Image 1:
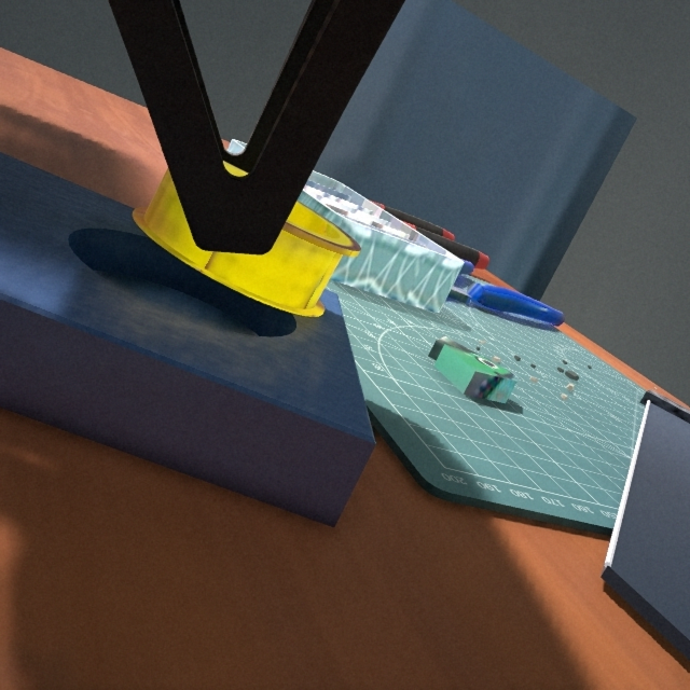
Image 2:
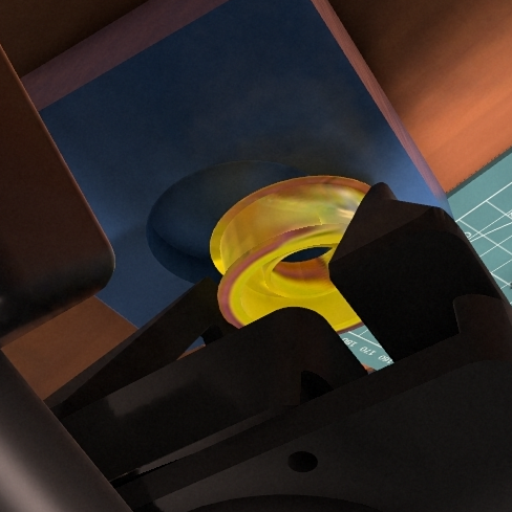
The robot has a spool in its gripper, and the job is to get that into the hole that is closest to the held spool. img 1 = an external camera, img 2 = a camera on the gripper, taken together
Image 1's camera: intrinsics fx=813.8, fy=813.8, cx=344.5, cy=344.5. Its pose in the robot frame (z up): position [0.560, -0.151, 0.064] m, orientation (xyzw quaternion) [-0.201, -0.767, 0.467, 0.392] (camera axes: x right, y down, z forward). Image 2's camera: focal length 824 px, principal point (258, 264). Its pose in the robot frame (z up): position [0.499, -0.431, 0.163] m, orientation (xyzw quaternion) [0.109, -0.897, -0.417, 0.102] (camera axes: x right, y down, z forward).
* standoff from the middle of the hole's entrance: 4 mm
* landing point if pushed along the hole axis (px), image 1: (224, 278)
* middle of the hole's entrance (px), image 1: (187, 279)
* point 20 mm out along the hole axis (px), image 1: (222, 193)
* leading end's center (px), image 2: (302, 238)
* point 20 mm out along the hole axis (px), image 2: (249, 290)
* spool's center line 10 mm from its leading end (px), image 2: (309, 268)
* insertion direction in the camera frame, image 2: [-0.09, -0.77, 0.63]
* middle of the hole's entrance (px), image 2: (242, 230)
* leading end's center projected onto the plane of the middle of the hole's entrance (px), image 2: (299, 225)
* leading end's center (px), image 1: (231, 261)
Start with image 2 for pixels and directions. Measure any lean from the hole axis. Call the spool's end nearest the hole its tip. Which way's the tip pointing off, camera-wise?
Toward the camera.
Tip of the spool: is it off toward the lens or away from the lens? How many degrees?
Toward the lens, 4°
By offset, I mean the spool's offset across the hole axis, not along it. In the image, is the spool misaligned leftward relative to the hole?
No
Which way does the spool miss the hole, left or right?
right
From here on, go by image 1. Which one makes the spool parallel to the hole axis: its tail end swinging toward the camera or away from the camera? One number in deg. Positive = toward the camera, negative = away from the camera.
1
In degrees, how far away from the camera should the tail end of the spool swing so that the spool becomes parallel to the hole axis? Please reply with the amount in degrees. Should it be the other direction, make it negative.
-1
